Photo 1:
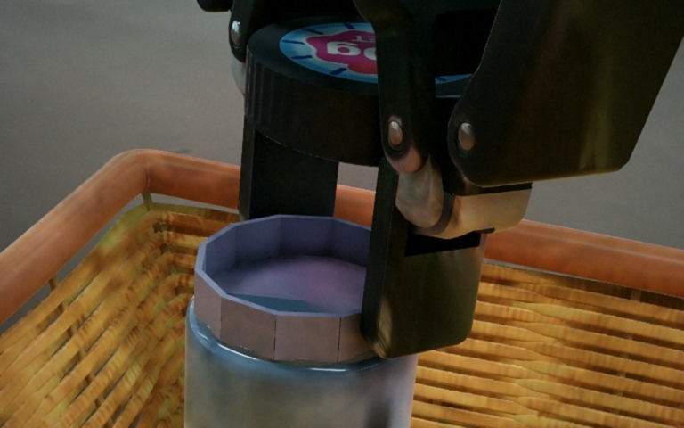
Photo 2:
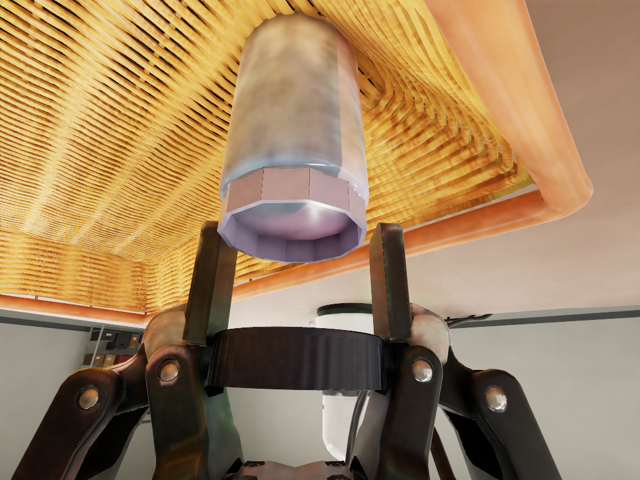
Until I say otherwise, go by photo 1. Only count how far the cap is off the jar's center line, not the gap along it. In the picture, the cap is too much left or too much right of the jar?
Too much right
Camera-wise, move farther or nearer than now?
Nearer
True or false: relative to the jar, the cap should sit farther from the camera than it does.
False
